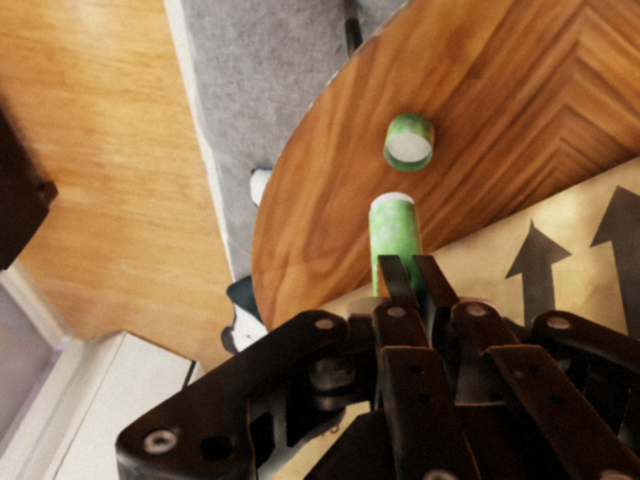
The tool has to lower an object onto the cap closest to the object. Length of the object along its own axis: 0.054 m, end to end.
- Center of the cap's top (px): [409, 145]
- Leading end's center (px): [392, 203]
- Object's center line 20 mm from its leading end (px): [396, 249]
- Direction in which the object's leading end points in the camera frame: [-0.01, -0.86, 0.51]
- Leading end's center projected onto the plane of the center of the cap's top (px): [398, 168]
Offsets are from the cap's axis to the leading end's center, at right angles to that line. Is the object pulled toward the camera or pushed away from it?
pushed
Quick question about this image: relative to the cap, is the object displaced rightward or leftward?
It's displaced leftward.
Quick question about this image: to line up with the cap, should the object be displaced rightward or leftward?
It should be displaced rightward.
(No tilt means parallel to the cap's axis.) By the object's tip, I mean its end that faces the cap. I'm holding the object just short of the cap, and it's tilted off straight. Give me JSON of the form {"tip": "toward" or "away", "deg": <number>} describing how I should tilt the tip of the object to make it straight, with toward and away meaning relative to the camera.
{"tip": "away", "deg": 10}
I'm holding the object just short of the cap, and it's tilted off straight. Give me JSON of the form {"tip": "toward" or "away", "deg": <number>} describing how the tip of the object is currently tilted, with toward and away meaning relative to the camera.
{"tip": "toward", "deg": 10}
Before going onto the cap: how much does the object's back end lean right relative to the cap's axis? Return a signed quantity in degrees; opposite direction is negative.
+13
